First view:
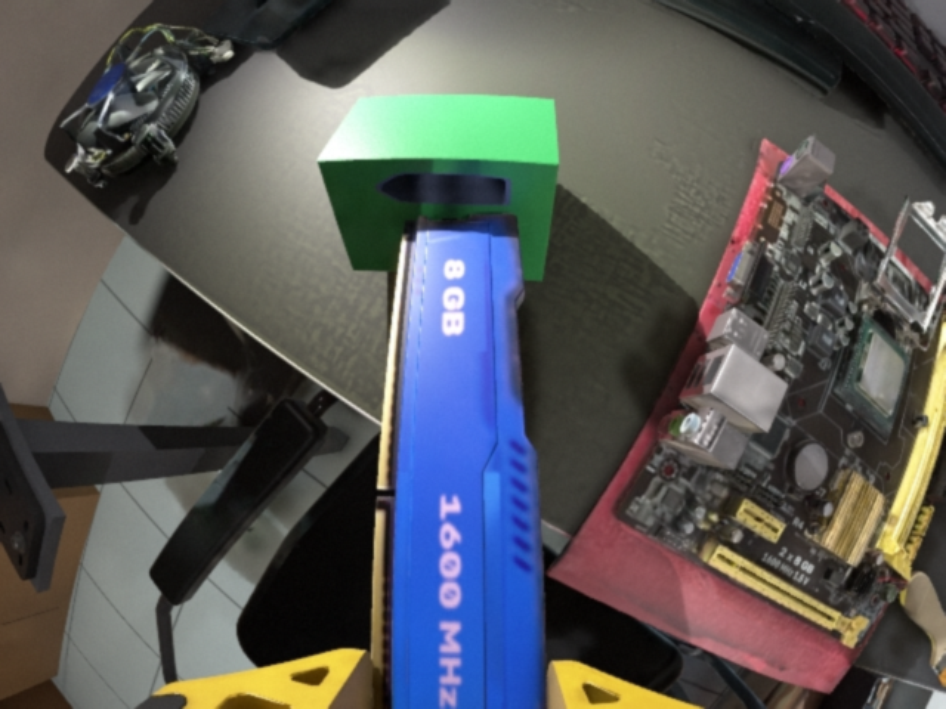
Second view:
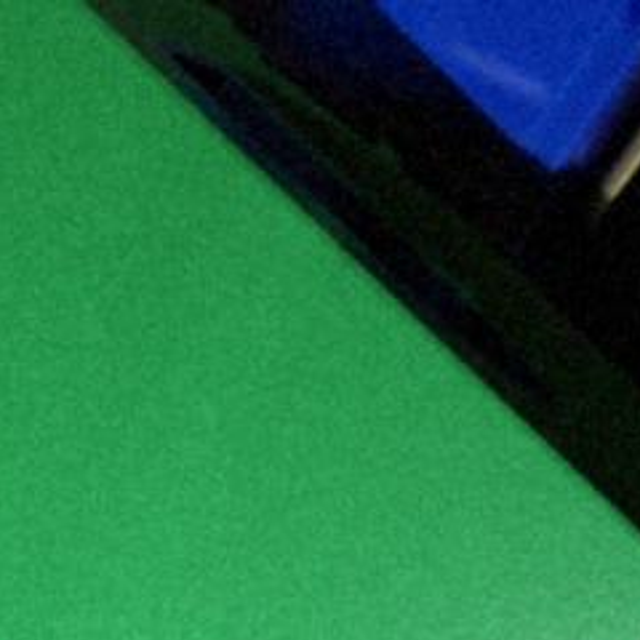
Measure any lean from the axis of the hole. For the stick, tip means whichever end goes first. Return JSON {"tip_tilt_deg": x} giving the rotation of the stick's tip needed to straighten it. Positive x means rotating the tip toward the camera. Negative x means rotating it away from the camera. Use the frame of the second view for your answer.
{"tip_tilt_deg": -4}
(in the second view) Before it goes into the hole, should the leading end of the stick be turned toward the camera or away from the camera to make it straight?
away
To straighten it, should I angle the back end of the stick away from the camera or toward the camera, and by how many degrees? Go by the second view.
Toward the camera, 4 degrees
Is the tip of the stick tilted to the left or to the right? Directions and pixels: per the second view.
The tip is tilted to the right.
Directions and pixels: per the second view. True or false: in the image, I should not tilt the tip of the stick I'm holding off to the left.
False
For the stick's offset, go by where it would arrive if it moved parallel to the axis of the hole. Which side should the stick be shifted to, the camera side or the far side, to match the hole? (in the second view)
The camera side, 10 mm.
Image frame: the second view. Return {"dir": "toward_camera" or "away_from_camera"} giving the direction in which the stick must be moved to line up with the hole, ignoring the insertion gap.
{"dir": "toward_camera"}
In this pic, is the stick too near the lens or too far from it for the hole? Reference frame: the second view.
Too far
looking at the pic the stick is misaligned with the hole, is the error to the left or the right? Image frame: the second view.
to the left
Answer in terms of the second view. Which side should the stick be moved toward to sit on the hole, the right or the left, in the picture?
right
